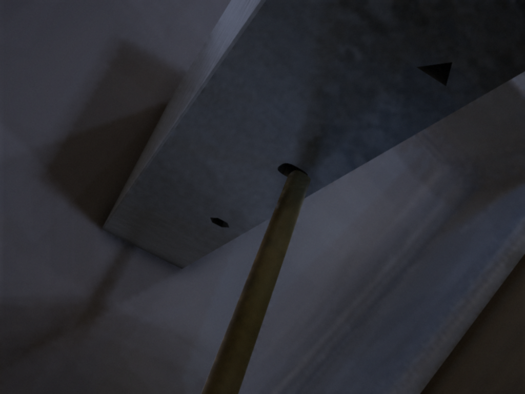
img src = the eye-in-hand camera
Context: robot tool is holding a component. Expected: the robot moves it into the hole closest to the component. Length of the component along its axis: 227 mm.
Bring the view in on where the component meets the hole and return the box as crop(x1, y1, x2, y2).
crop(170, 120, 370, 320)
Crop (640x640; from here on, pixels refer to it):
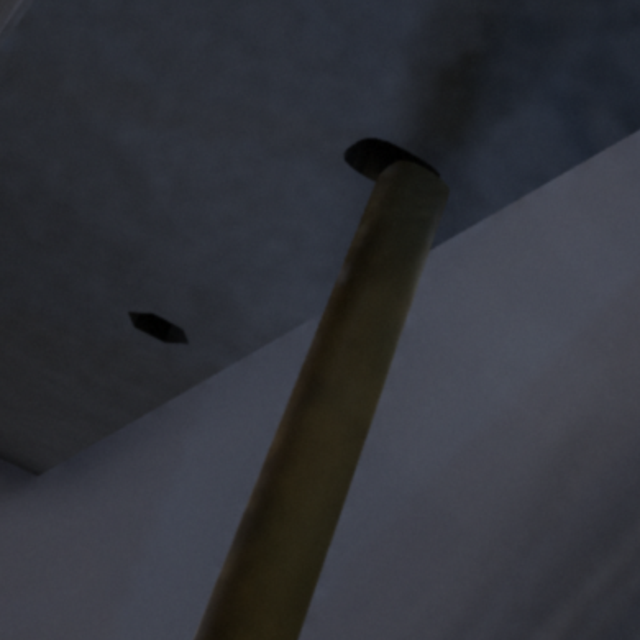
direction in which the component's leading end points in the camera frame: [0.31, -0.76, 0.58]
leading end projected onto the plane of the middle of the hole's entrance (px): (423, 160)
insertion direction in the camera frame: [0.36, -0.85, 0.39]

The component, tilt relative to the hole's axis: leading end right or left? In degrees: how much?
left, 1 degree

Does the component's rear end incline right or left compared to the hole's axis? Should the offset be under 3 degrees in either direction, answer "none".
none
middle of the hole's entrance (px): (391, 167)
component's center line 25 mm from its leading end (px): (281, 541)
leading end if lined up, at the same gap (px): (381, 192)

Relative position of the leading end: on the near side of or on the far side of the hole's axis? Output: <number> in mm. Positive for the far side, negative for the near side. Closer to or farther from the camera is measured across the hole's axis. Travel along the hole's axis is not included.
-2.4

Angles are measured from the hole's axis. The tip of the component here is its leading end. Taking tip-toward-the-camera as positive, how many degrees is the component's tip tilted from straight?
-12 degrees

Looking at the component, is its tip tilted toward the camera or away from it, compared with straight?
away
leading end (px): (412, 186)
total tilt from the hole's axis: 12 degrees
